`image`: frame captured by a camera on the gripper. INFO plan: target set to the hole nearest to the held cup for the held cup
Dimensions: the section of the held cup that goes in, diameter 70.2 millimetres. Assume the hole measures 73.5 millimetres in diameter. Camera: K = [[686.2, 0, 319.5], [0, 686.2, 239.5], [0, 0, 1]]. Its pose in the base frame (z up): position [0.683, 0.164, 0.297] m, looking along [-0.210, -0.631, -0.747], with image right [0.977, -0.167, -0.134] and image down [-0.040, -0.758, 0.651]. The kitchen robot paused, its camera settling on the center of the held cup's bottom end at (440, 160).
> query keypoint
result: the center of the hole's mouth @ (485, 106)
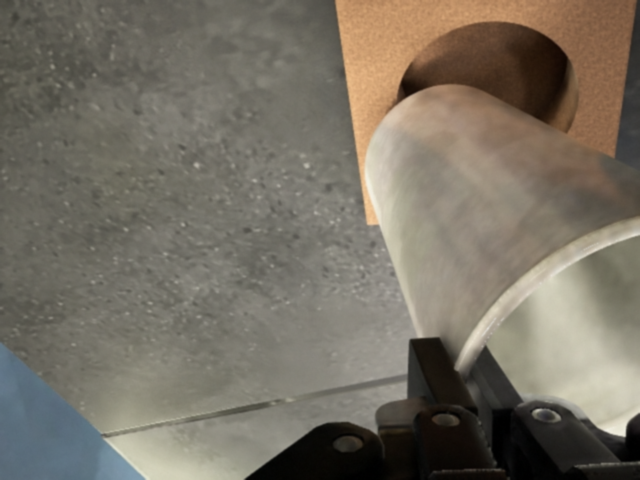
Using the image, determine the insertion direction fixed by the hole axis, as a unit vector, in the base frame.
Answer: [0.00, 0.00, -1.00]
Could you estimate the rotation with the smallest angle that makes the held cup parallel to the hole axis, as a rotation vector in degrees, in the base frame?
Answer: [10, -19, 0]
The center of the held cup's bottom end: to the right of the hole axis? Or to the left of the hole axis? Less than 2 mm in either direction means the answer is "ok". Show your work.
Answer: Leading end at (440, 160), hole at (485, 106)
Gap along the axis ≈ 15.8 mm
Pushed straight in, it lands at (440, 139)
Its miss has a component of 46.3 px left
Scale that way ≈ 2.41 px/mm
Offset = 46.3 / 2.41 = 19.2 mm
So: Left
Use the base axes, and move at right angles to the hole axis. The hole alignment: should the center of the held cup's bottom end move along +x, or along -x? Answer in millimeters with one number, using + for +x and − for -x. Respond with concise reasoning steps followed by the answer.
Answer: Move right ≈ 19.2 mm, along [1.00, 0.00, 0.00]
Move to the far side ≈ -14.6 mm, along [0.00, -1.00, 0.00]
x: 19.2 × 1.0 + -14.6 × 0.0 = 19.2 mm
So: 19.2
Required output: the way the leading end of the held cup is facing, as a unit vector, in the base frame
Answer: [-0.32, -0.17, -0.93]
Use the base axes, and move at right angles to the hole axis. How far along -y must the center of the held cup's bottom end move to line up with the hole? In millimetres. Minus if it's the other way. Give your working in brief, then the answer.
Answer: Move right ≈ 19.2 mm, along [1.00, 0.00, 0.00]
Move to the far side ≈ -14.6 mm, along [0.00, -1.00, 0.00]
y: 19.2 × 0.0 + -14.6 × -1.0 = 14.6 mm
So: -14.6
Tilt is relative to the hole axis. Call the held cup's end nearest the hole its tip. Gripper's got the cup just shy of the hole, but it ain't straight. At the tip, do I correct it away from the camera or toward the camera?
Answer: Toward
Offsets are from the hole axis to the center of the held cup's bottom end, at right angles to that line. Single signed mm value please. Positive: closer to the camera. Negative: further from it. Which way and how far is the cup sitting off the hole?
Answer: -14.6
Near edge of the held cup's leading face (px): (431, 85)
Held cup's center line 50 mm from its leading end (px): (483, 211)
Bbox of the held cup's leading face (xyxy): [364, 83, 514, 229]
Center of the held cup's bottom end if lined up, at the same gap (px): (487, 126)
